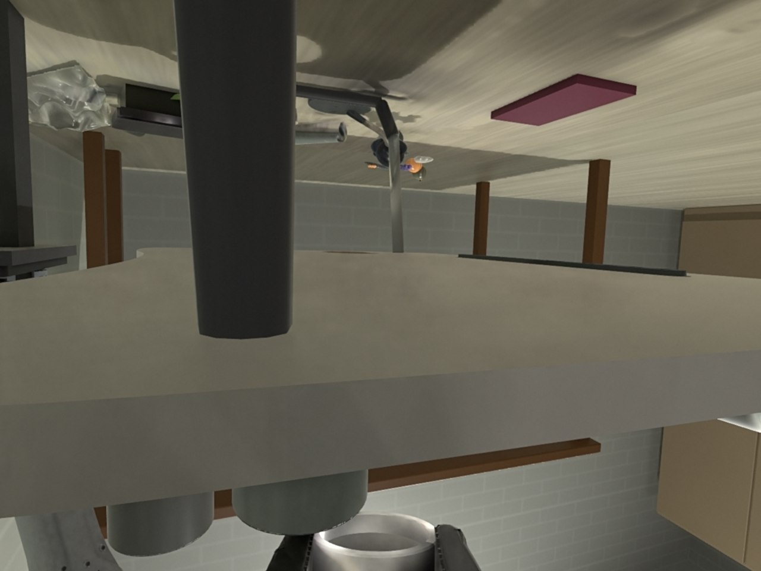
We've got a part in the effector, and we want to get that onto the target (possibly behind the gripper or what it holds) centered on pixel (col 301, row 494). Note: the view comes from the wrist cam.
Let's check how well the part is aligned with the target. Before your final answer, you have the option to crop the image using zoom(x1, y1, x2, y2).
zoom(160, 141, 590, 571)
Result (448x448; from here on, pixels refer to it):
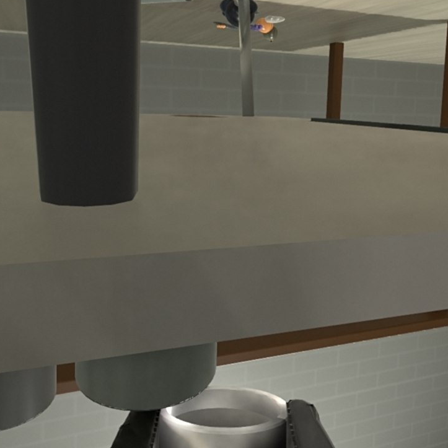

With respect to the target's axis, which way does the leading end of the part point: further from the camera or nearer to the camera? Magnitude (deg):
Further, 16°

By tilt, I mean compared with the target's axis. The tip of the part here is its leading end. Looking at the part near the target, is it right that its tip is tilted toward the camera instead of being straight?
No

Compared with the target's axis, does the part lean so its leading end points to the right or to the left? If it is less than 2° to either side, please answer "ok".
ok

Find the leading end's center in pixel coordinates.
x=223, y=405

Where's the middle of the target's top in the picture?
x=147, y=368

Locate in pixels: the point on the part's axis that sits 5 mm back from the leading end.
x=223, y=433

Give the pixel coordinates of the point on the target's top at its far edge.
x=152, y=335

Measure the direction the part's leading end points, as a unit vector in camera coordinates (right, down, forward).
[0.03, -0.98, 0.18]

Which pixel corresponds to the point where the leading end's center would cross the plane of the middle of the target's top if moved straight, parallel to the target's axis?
x=224, y=366

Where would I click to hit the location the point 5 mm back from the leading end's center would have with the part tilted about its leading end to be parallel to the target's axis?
x=223, y=429

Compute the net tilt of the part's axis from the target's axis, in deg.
16°
